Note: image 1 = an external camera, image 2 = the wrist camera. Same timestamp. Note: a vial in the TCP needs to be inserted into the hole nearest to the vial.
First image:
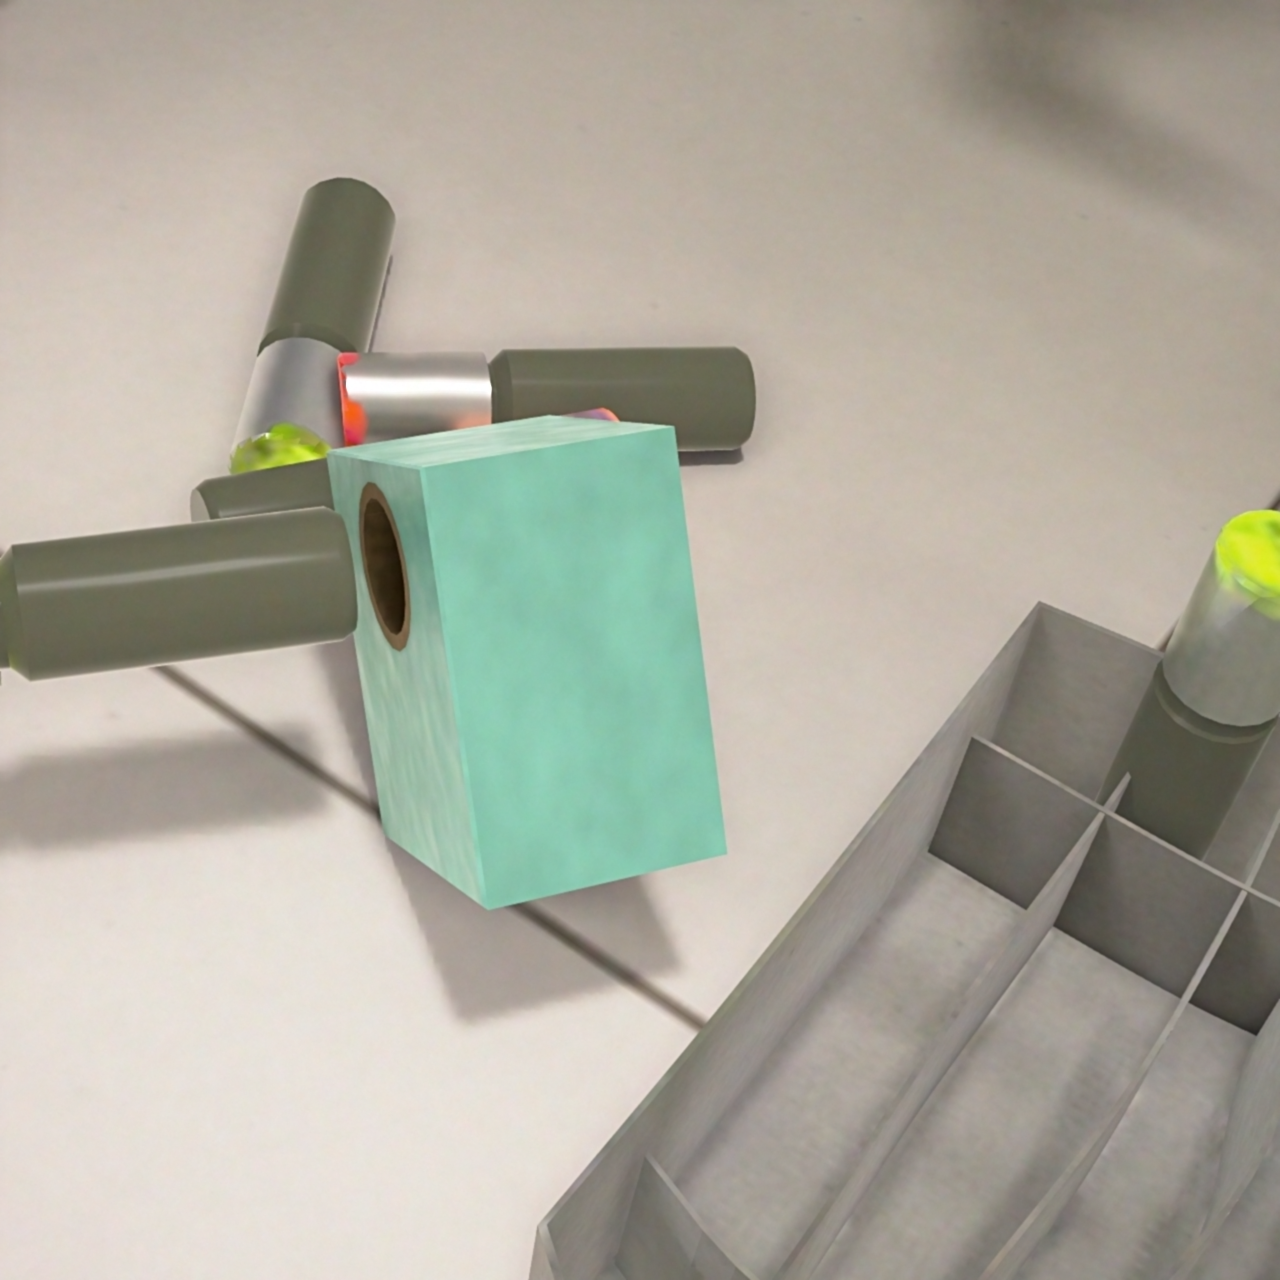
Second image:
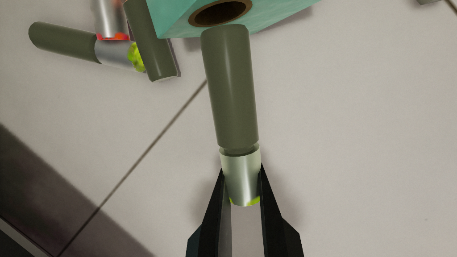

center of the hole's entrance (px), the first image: (384, 566)
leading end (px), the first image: (346, 571)
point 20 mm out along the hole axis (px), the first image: (252, 590)
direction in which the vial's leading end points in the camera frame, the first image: [0.96, -0.14, 0.25]
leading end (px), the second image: (223, 30)
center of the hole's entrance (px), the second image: (220, 14)
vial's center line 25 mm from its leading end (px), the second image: (231, 93)
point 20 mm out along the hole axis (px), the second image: (231, 67)
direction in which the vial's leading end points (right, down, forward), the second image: [-0.14, -0.94, -0.30]
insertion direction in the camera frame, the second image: [-0.23, -0.94, -0.24]
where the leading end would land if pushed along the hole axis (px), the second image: (219, 14)
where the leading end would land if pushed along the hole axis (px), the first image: (384, 565)
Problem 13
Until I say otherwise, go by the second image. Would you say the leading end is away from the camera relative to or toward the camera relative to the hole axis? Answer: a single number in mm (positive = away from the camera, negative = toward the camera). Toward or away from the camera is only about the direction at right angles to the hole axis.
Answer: 0
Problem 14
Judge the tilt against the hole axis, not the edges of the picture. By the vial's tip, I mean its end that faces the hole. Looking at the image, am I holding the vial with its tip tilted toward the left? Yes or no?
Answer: No
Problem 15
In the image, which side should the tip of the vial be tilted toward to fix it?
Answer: Left
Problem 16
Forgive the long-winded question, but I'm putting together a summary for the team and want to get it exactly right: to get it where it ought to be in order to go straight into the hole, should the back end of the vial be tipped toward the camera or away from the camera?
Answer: Toward
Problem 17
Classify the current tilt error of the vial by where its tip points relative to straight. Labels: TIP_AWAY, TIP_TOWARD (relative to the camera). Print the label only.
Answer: TIP_TOWARD
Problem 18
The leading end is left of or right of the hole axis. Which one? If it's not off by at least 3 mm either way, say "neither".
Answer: neither
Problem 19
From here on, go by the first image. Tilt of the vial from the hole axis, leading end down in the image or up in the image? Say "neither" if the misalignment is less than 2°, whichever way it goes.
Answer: down
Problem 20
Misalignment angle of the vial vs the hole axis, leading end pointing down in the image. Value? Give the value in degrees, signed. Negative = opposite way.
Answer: 3
